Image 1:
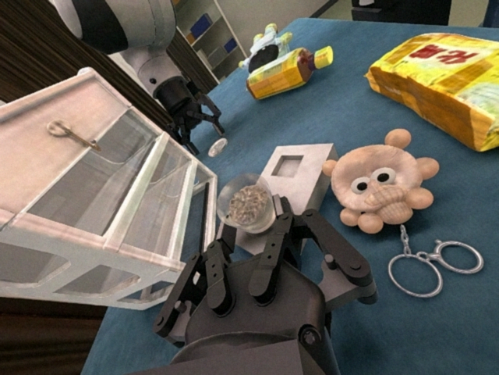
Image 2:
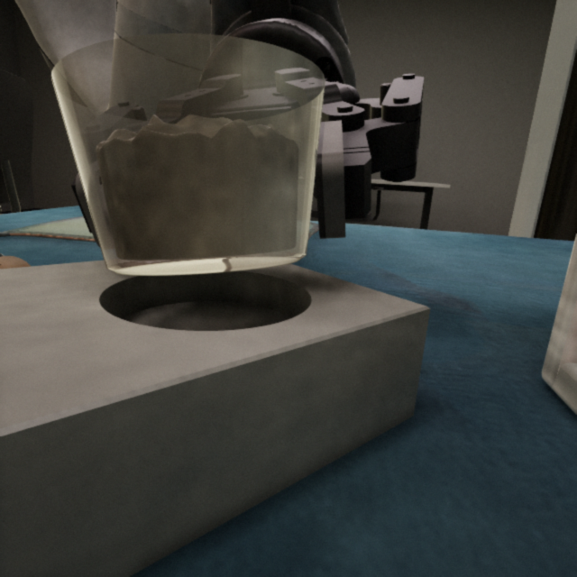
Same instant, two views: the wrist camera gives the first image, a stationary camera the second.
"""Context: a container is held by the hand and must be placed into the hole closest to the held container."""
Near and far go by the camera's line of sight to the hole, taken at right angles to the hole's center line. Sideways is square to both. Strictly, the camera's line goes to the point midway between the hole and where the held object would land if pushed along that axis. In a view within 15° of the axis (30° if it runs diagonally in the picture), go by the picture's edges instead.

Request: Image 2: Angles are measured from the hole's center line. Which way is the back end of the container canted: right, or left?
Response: It's canted left.
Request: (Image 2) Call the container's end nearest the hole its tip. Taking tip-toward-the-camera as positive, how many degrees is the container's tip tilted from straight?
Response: 8 degrees
